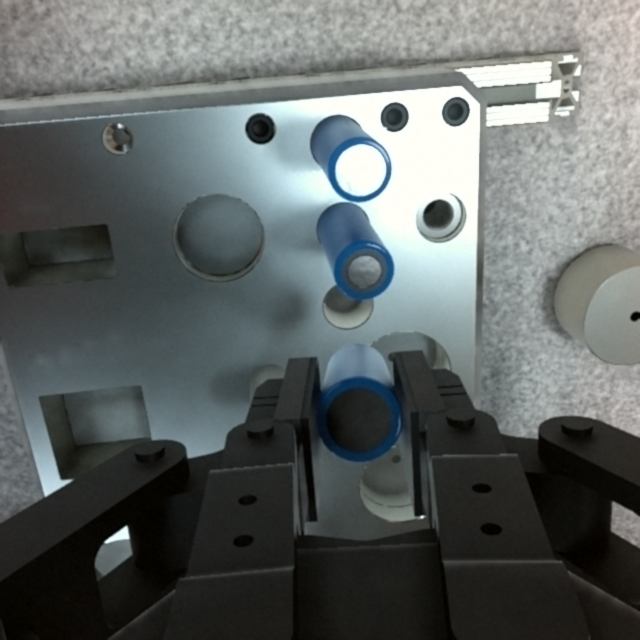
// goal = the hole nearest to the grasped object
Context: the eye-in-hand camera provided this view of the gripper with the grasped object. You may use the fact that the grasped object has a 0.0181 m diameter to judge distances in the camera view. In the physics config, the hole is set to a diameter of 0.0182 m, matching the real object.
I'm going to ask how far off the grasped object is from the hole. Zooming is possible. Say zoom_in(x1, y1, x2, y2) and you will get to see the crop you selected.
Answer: zoom_in(160, 240, 510, 590)
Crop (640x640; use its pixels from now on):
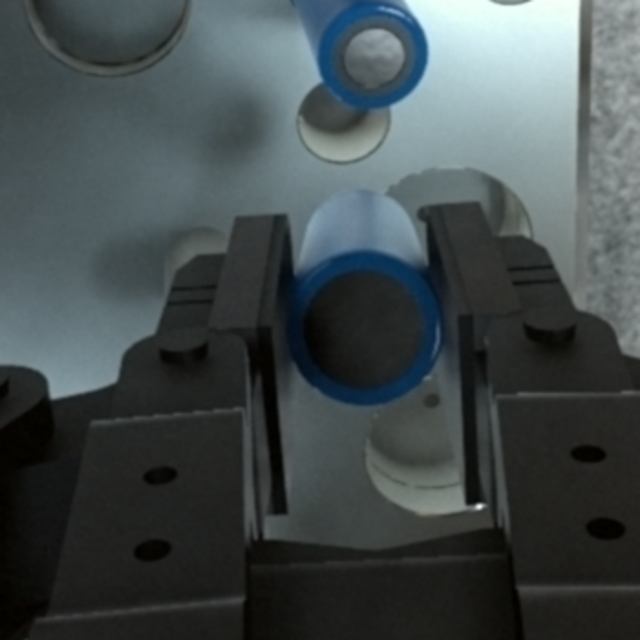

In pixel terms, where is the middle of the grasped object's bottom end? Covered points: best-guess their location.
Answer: x=360, y=243

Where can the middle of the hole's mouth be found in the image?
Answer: x=344, y=120

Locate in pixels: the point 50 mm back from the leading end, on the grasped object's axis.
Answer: x=362, y=305

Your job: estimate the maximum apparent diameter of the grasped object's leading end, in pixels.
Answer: 111 px

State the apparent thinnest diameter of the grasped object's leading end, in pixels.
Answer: 109 px

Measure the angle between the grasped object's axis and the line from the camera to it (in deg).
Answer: 8.8°

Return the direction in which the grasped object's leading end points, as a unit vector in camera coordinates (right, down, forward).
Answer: [0.05, -0.08, 1.00]

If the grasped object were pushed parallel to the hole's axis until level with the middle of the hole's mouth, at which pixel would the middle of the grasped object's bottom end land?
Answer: x=318, y=122

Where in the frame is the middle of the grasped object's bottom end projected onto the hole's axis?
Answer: x=391, y=241

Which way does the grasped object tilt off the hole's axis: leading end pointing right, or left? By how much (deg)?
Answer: Right, 2.0°

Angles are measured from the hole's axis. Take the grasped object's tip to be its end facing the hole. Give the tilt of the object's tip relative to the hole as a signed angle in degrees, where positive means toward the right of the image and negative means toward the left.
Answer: +2.0°

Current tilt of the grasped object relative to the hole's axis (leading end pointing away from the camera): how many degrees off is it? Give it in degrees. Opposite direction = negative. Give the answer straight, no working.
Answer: +20.0

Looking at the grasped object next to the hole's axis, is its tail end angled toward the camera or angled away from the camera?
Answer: Toward

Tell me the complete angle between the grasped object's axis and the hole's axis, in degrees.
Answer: 20.1°
